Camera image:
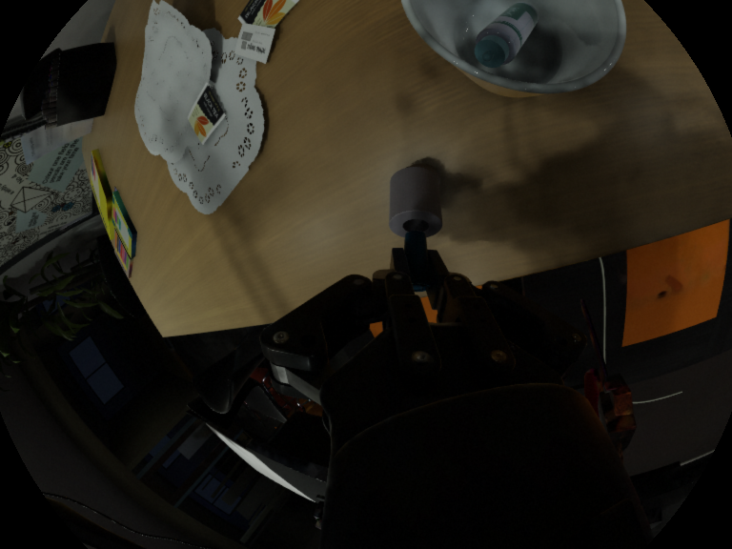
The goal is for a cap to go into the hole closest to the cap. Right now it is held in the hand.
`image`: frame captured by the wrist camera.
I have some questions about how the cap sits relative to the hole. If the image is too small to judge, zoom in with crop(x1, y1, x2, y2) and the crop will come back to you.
crop(370, 170, 490, 290)
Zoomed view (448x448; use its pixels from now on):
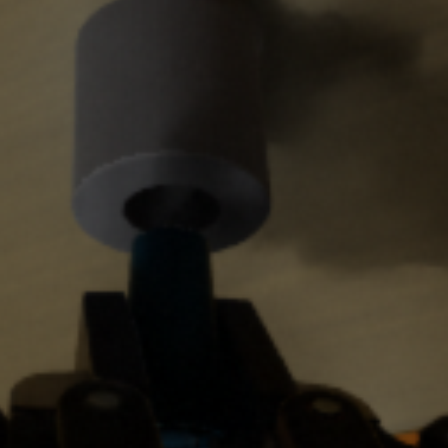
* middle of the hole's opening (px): (171, 210)
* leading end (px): (170, 244)
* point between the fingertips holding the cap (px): (160, 348)
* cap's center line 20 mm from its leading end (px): (170, 352)
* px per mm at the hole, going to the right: 5.7
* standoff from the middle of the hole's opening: 6 mm
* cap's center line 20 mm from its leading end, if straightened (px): (171, 351)
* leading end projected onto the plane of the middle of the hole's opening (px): (169, 216)
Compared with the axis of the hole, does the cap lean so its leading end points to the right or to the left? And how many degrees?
0°
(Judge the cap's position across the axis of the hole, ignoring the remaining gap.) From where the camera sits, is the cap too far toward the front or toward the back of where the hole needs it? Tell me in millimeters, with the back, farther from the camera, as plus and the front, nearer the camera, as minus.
+2 mm
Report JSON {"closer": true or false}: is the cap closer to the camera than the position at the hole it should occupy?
{"closer": false}
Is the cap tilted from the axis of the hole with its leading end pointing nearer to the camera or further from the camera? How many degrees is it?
1° nearer
